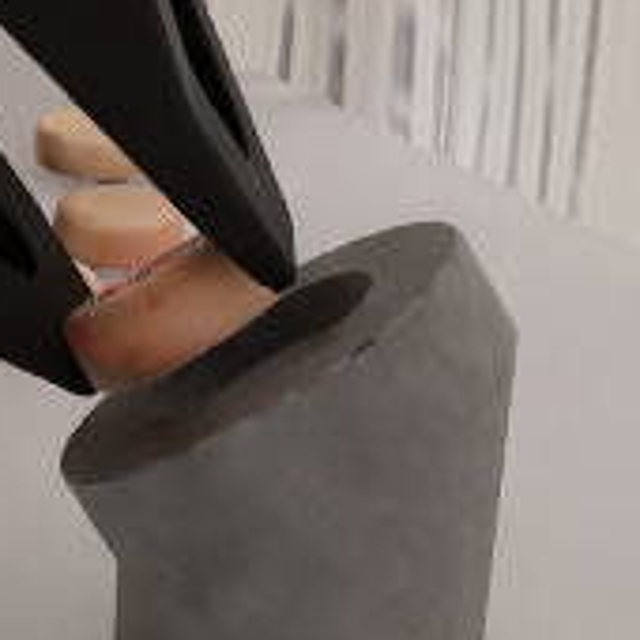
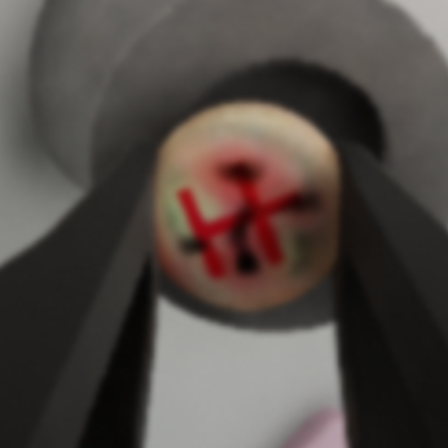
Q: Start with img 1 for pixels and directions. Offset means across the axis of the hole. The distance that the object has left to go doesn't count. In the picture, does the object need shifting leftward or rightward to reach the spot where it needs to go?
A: It needs shifting rightward.
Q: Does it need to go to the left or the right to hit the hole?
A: right
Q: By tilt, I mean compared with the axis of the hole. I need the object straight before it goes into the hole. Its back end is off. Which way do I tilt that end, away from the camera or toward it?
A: Toward the camera.
